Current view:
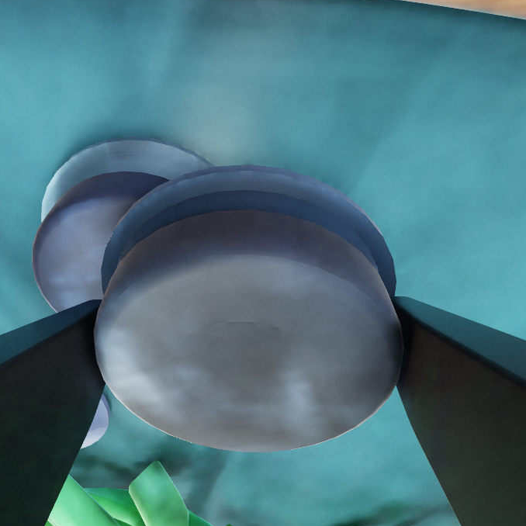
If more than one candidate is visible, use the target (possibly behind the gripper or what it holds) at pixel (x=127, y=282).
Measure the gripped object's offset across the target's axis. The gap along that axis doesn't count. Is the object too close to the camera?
Yes.
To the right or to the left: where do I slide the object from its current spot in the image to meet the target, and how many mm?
To the left, 24.9 mm
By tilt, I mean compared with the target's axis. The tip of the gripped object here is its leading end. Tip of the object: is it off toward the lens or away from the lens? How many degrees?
Toward the lens, 2°
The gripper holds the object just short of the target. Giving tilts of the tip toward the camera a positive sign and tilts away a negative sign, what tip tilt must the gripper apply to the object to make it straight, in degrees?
-2°
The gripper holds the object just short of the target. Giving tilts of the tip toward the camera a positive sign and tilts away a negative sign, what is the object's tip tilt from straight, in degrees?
+2°
